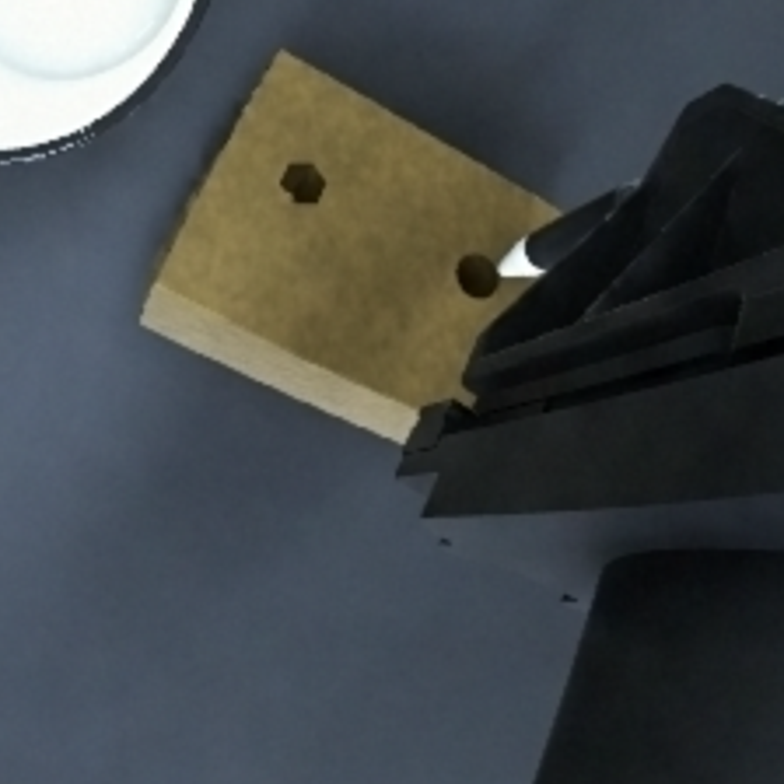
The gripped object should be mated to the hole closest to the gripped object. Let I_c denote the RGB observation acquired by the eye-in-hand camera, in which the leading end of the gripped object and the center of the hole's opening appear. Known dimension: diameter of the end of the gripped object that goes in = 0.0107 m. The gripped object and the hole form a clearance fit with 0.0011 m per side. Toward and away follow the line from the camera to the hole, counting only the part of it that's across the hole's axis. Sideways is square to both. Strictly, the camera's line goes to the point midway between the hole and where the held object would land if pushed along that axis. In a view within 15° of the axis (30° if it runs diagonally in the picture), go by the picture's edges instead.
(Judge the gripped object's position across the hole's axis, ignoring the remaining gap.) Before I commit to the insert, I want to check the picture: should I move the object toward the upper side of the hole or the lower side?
Move it toward the upper side in the picture.
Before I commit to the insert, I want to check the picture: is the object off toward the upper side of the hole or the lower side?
It's off toward the lower side in the picture.
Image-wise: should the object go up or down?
Up
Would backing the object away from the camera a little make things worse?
Yes
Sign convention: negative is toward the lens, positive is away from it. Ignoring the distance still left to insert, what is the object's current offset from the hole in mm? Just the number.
4
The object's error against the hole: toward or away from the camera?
Away
